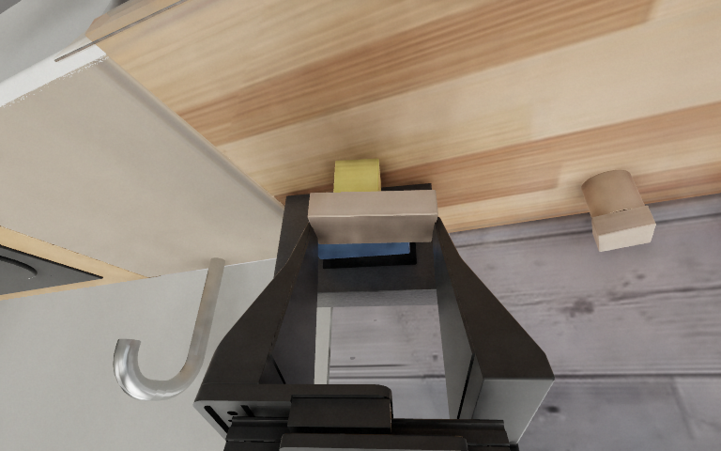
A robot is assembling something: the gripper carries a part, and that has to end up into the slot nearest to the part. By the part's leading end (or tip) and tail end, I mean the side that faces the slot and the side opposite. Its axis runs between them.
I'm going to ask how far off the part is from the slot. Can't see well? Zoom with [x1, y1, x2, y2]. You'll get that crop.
[280, 80, 530, 330]
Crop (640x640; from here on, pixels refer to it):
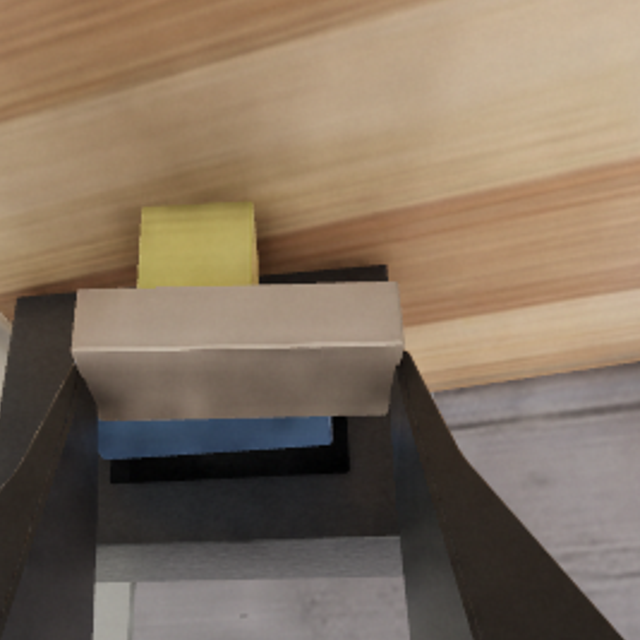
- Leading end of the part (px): x=241, y=390
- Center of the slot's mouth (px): x=226, y=450
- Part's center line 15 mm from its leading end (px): x=238, y=353
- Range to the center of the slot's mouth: 21.5 cm
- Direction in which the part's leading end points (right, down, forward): [0.07, 0.49, 0.87]
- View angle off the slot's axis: 24.8°
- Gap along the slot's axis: 38.1 mm
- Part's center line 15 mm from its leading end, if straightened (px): x=228, y=355
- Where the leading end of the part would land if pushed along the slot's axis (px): x=266, y=458

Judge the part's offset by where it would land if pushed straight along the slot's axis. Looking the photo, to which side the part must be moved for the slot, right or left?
Left

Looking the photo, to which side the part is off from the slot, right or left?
Right

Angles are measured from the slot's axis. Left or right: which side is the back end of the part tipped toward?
Right

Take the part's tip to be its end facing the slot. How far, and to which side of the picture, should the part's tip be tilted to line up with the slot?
7.4° to the right

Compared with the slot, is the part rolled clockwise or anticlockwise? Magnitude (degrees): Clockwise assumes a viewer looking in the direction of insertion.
1.1° anticlockwise

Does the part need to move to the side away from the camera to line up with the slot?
Yes

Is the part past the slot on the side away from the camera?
No
